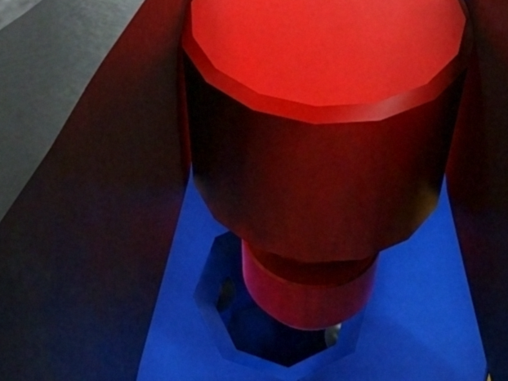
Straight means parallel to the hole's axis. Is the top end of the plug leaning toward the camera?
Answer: No
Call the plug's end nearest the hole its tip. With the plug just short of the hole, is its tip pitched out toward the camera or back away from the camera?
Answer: Out toward the camera
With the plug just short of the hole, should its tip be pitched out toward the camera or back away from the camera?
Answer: Back away from the camera
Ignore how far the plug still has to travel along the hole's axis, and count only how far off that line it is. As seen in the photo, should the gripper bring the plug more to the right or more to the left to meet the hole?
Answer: It should bring it more to the left.
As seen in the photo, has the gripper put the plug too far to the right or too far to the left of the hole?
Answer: It has put it too far to the right.
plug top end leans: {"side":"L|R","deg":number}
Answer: {"side":"L","deg":2}
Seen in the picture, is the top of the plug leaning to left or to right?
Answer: left
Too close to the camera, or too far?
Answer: Too close.
